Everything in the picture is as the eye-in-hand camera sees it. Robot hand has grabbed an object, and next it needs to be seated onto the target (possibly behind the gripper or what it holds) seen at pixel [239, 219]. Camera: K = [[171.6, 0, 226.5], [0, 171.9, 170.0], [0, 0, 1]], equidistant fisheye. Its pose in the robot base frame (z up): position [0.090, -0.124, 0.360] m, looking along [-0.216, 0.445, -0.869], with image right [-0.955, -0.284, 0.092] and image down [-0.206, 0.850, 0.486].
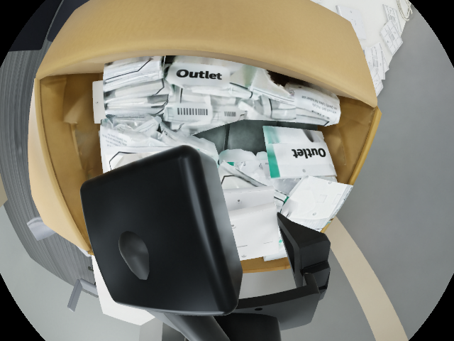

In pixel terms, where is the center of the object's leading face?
(238, 236)
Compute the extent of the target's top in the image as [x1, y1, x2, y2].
[202, 190, 275, 242]
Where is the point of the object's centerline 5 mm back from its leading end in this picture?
(238, 240)
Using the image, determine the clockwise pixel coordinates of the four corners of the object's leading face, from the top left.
(186, 218), (274, 201), (278, 248), (213, 259)
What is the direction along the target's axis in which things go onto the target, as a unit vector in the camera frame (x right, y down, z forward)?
[-0.09, -0.49, 0.87]
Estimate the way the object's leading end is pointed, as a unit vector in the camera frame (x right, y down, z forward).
[-0.02, -0.54, 0.84]
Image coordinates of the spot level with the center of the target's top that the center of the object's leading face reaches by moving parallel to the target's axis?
(234, 216)
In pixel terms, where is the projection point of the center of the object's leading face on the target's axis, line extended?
(243, 239)
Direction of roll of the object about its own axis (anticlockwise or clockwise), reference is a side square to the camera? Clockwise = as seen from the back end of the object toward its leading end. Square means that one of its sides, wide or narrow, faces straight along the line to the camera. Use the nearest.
Anticlockwise
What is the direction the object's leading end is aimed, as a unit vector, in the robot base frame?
[-0.05, -0.08, -1.00]
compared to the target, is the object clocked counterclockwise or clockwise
counterclockwise
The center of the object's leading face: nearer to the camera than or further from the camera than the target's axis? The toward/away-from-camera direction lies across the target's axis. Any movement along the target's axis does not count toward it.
Nearer
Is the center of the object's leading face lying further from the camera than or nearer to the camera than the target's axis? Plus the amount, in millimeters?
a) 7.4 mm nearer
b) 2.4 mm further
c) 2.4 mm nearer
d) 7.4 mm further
a
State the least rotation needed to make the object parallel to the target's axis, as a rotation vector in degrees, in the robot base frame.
[4, -3, 0]
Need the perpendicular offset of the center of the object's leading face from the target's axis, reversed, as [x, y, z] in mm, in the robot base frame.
[-7.3, 4.7, 0.0]
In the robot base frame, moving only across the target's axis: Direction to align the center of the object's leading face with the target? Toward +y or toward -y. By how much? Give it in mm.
+y, 4.7 mm
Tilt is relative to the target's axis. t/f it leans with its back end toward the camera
false
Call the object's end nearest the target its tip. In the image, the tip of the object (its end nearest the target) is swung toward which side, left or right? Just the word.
right
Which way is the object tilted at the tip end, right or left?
Right
